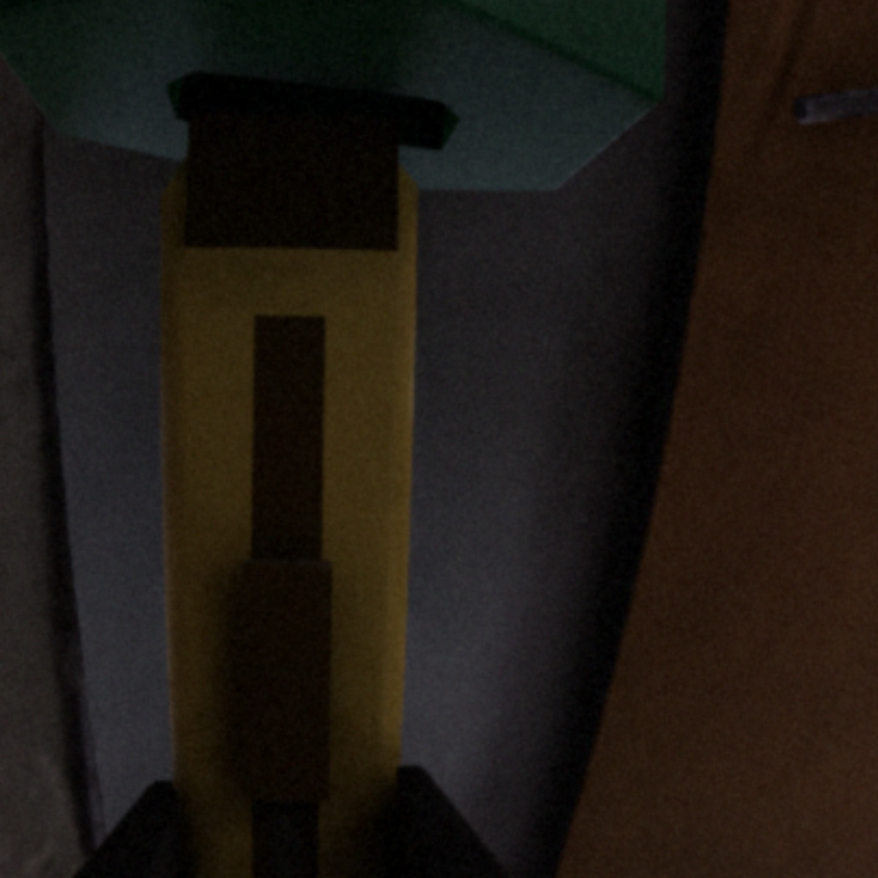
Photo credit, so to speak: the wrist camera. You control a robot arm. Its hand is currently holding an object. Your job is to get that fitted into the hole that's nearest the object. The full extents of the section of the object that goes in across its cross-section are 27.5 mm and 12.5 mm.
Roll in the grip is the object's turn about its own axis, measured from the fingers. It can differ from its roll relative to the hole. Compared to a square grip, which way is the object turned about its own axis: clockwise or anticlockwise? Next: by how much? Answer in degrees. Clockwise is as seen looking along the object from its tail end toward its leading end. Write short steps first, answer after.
Across its leading end, its midline runs from (193, 130) to (391, 134)
Square in the fingers, that would run from (193, 130) to (392, 133)
So it's rolled about 1° clockwise
Answer: 1° clockwise
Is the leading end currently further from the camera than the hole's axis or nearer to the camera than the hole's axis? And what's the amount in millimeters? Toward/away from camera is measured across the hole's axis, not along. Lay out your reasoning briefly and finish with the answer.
Leading end at (292, 131), hole at (311, 110)
Gap along the axis ≈ 4.1 mm
Pushed straight in, it lands at (297, 96)
Its miss has a component of 12.1 px nearer to the camera
Scale that way ≈ 2.79 px/mm
Offset = 12.1 / 2.79 = 4.3 mm
Answer: 4.3 mm nearer
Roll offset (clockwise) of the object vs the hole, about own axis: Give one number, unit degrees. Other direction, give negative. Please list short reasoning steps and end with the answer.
Across its leading end, its midline runs from (193, 130) to (391, 134)
Matched to the hole, that would run from (193, 130) to (391, 134)
So it's rolled about 0°
Answer: 0
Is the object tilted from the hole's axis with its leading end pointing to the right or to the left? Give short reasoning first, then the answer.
Leading end at (292, 131)
50 mm back along its center line: (285, 584)
If it were straight, that would be at (241, 582)
The difference has a component of 44.8 px to the right
At about 9.19 px/mm, that's 44.8 / 9.19 = 4.9 mm
Its tail end leans asin(4.9 / 50) = 6° that way, so its leading end points to the left
Answer: left
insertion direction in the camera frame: [0.11, -0.99, -0.03]
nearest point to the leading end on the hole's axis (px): (307, 143)
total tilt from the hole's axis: 6°
